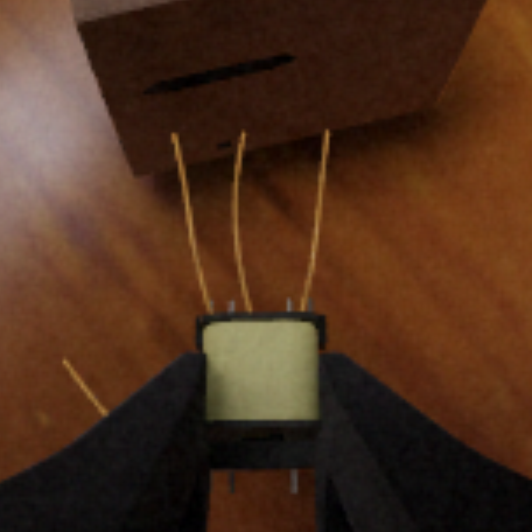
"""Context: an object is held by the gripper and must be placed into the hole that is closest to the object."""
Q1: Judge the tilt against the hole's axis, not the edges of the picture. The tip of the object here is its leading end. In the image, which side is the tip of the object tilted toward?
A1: Right
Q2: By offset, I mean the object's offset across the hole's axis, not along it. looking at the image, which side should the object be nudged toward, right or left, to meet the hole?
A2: left
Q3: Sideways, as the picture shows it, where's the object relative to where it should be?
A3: Too far right
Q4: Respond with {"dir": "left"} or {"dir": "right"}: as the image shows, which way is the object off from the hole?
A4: {"dir": "right"}
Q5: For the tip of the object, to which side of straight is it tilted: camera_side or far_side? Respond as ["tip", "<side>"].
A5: ["tip", "far_side"]
